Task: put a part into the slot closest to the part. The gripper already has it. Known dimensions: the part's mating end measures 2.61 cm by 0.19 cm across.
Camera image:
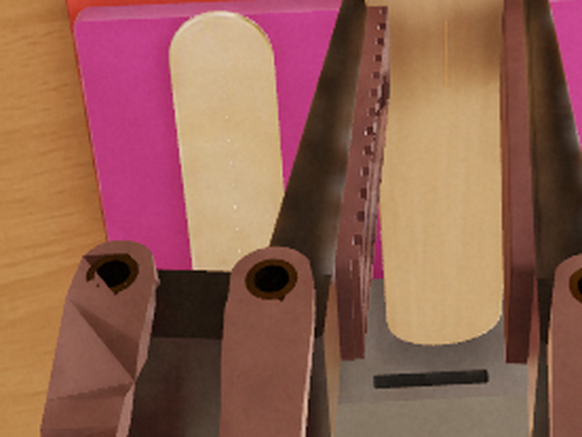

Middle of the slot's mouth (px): (430, 379)
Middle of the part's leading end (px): (443, 341)
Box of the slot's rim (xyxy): [372, 369, 489, 389]
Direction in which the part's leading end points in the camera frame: [0.00, 0.69, 0.72]
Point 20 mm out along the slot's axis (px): (430, 334)
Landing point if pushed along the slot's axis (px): (443, 372)

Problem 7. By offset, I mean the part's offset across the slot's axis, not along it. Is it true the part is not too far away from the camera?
No

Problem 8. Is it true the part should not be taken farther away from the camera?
Yes

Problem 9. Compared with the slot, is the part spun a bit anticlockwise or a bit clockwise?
anticlockwise

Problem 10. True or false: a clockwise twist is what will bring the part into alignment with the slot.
True

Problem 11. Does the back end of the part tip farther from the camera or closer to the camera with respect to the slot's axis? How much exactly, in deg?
Closer, 4.4°

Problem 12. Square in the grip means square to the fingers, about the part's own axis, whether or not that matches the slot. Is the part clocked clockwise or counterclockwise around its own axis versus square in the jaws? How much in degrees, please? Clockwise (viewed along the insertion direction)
Counterclockwise, 7.6°
